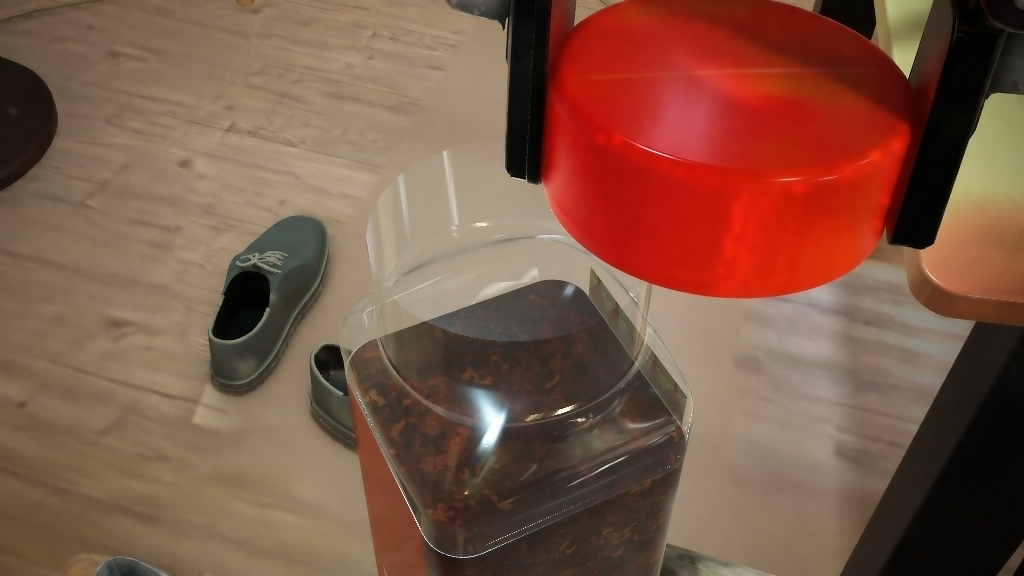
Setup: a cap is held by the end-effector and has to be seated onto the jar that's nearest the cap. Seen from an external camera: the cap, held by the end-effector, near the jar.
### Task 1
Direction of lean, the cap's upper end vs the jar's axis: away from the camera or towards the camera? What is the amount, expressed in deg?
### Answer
away, 5.3°
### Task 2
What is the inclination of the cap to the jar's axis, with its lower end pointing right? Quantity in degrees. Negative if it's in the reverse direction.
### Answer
-0.3
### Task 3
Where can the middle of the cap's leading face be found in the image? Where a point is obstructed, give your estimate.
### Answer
(712, 188)
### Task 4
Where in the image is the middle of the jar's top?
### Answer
(512, 230)
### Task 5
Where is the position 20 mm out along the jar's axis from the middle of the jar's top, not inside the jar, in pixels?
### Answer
(514, 141)
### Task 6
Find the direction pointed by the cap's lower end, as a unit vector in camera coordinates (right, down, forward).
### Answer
[-0.03, 0.74, 0.67]
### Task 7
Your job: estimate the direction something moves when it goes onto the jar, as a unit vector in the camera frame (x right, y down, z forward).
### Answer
[-0.02, 0.68, 0.74]
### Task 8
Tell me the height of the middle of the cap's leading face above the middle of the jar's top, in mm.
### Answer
11.5 mm
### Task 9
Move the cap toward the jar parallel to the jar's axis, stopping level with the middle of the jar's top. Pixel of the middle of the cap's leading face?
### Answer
(702, 238)
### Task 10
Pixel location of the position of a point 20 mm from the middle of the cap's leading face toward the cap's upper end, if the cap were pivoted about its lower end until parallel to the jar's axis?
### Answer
(732, 90)
